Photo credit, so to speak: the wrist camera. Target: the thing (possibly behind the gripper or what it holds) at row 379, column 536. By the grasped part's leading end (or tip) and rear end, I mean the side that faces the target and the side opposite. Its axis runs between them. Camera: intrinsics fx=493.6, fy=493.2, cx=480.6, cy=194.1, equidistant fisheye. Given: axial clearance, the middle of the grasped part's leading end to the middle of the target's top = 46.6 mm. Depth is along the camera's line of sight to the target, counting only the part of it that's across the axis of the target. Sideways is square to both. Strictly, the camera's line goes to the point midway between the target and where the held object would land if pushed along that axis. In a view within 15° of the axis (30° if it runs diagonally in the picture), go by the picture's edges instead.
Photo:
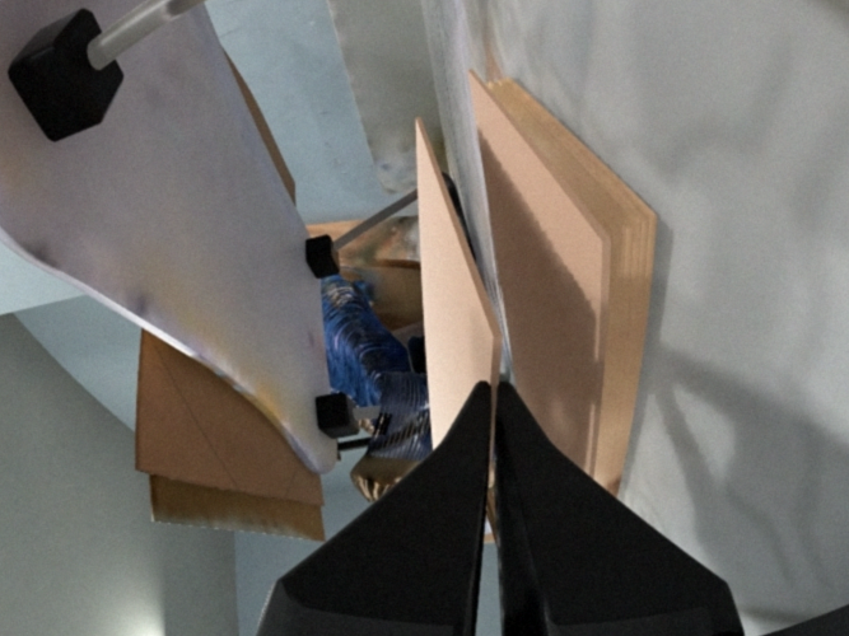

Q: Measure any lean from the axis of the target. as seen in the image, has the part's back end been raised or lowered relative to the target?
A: it's been raised.
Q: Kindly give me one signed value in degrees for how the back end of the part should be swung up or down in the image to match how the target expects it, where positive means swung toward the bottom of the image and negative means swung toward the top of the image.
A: +5°
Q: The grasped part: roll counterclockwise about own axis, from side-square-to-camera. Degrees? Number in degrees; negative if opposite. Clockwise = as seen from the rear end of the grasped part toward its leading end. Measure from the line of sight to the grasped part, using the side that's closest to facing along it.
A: 33
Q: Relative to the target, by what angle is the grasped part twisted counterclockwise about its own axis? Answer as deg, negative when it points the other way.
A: 1
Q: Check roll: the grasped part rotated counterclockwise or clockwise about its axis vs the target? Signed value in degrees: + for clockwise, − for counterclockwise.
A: -1
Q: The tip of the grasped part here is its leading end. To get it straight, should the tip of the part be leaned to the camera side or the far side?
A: Lean it 9° to the camera side.
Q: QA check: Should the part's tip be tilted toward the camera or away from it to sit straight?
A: The tip should be tilted 9° toward the camera.
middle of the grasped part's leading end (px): (449, 431)
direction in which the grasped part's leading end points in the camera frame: [0.97, -0.08, 0.21]
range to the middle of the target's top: 24.1 cm
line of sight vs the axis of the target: 83°
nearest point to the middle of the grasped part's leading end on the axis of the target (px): (441, 404)
